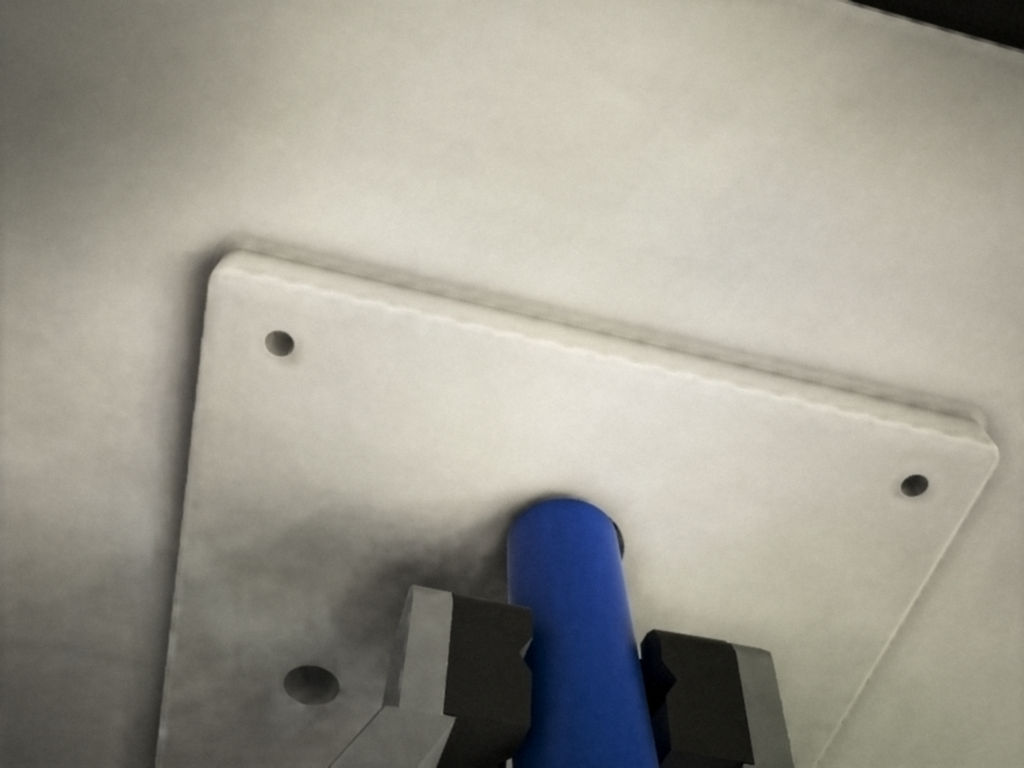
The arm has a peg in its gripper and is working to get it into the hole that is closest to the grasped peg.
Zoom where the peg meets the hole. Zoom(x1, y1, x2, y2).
zoom(310, 288, 790, 768)
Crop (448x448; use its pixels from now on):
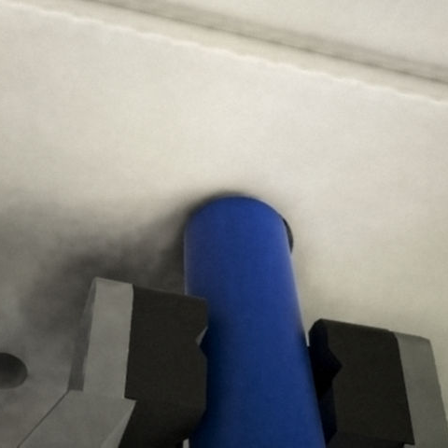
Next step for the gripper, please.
Shift the peg 3.0 mm away from the viewer. Then guide it straight in.
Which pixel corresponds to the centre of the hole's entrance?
x=238, y=244
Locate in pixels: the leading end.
x=235, y=236
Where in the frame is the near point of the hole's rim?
x=235, y=200
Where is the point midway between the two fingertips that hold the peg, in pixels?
x=247, y=324
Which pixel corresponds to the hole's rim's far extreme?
x=240, y=286
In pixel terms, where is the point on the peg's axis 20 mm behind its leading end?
x=244, y=328
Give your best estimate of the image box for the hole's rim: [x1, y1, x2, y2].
[184, 201, 291, 285]
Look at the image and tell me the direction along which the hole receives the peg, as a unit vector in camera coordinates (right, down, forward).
[0.01, -0.49, 0.87]
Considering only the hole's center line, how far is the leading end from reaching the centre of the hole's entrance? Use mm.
1.6 mm
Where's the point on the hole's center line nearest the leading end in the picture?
x=238, y=251
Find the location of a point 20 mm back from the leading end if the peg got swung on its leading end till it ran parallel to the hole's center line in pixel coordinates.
x=240, y=328
